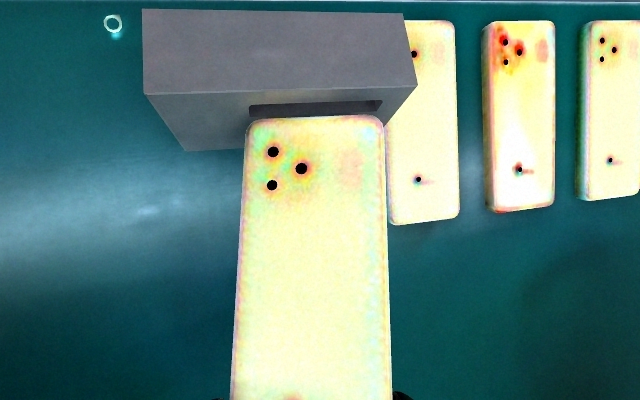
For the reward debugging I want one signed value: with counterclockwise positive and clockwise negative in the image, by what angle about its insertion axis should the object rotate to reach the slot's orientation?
-16°

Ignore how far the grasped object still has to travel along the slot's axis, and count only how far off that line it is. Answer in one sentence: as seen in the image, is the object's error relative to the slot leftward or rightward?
Its error is leftward.

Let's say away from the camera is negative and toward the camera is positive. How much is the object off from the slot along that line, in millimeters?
+2 mm

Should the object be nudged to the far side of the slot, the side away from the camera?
Yes

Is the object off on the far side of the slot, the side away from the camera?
No

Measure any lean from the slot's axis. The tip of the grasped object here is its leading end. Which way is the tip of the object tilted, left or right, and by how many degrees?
Right, 8 degrees

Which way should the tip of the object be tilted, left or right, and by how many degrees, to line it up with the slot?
Left, 8 degrees
